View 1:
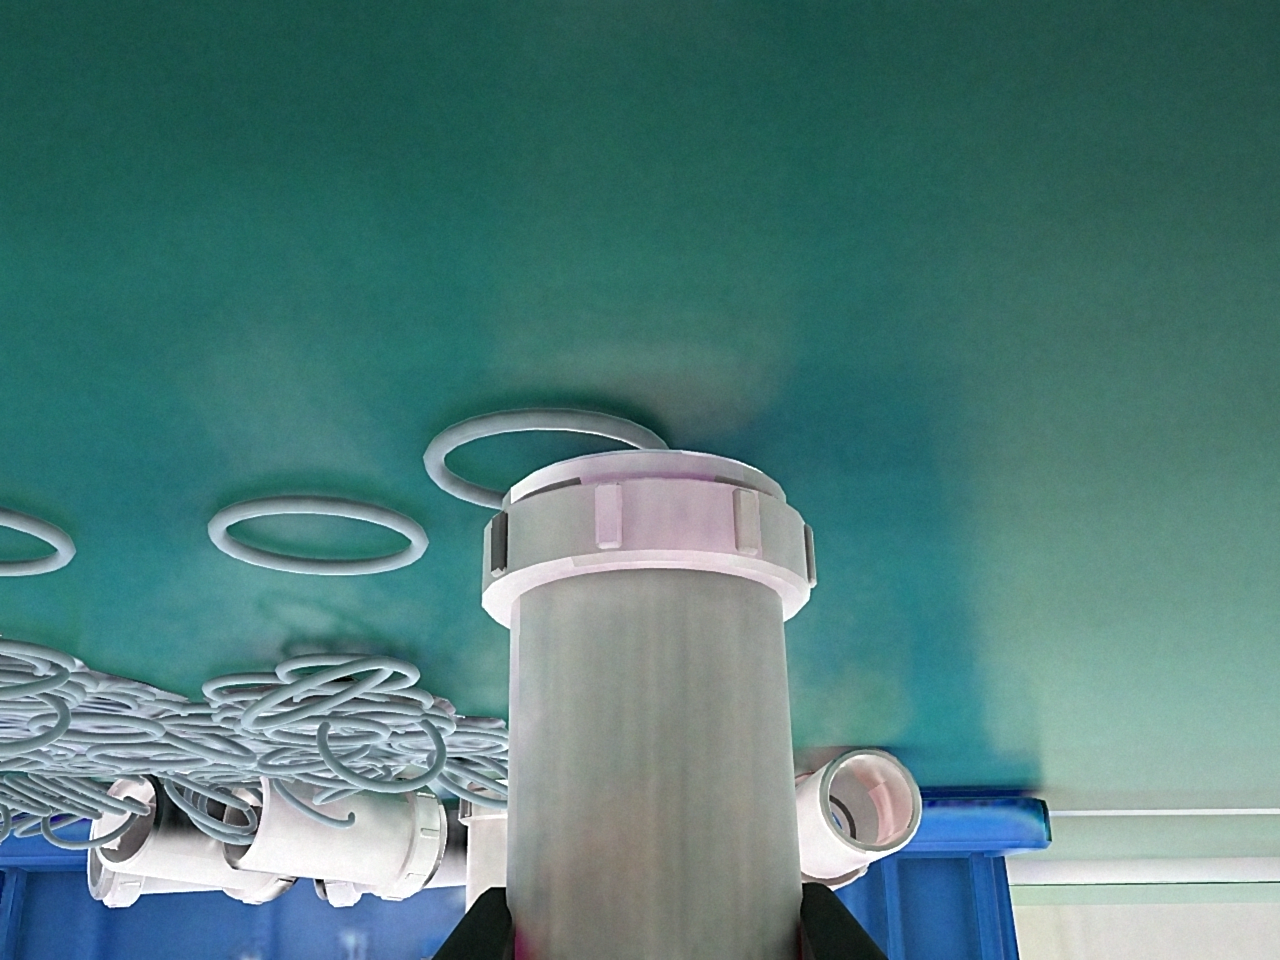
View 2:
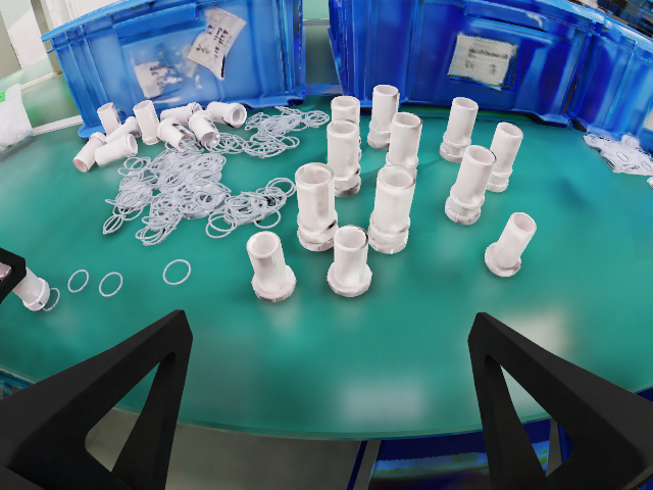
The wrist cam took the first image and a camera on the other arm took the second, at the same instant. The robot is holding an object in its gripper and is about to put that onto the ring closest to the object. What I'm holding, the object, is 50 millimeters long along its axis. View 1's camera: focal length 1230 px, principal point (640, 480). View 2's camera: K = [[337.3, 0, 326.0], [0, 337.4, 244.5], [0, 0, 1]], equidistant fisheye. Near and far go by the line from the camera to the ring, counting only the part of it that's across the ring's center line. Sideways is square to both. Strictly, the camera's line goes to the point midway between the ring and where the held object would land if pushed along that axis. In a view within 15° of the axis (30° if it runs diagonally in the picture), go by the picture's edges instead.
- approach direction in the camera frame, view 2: [0.03, 0.63, 0.78]
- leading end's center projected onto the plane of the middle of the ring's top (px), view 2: (42, 300)
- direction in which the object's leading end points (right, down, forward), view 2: [0.04, 0.62, 0.78]
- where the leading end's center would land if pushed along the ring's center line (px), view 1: (643, 462)
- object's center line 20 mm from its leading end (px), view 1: (649, 713)
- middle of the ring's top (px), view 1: (549, 473)

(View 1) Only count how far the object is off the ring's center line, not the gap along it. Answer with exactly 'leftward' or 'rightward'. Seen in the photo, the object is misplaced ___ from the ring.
rightward
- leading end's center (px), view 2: (40, 298)

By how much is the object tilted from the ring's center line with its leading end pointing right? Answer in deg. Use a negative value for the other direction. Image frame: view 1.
-1

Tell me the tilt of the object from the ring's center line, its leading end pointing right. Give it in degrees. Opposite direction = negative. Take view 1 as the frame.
-1
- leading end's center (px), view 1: (643, 501)
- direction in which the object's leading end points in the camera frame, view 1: [-0.02, -0.93, 0.37]
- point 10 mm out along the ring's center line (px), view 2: (43, 292)
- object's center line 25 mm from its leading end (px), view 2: (23, 282)
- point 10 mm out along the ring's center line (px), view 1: (547, 572)
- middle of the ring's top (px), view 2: (49, 298)

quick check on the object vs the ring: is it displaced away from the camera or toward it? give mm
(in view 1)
toward the camera, 2.8 mm

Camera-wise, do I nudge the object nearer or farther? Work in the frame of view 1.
farther

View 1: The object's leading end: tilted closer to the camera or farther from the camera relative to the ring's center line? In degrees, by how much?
1° farther

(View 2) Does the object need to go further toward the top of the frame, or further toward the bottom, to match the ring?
Further toward the top

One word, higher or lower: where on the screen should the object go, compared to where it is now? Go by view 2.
higher
